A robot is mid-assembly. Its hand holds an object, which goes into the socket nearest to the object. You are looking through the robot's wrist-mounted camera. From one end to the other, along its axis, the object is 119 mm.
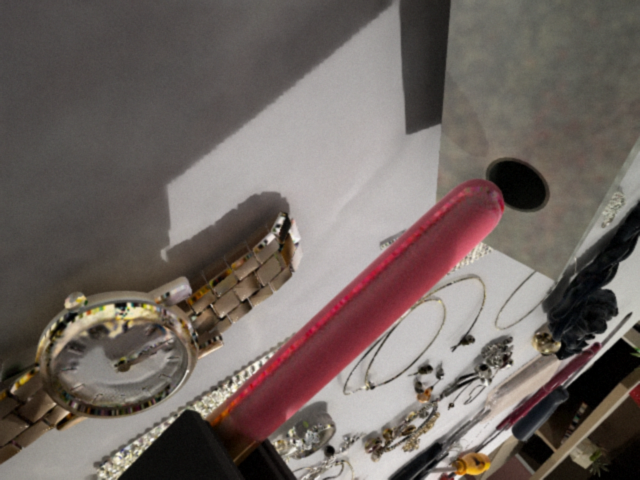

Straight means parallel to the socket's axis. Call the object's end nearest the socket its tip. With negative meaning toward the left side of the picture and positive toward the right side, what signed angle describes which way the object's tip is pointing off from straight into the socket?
+10°
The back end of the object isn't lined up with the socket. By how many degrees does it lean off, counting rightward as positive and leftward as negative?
-10°
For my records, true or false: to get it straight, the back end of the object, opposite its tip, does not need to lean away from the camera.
True
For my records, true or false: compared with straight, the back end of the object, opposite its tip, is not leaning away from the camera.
False
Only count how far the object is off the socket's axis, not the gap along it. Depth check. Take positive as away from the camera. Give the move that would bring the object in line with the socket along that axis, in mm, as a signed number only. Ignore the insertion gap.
+1
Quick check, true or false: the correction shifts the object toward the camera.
False
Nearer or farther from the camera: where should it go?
farther
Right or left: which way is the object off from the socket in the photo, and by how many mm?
Left, 3 mm
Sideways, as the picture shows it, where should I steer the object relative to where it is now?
Further right
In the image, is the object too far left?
Yes
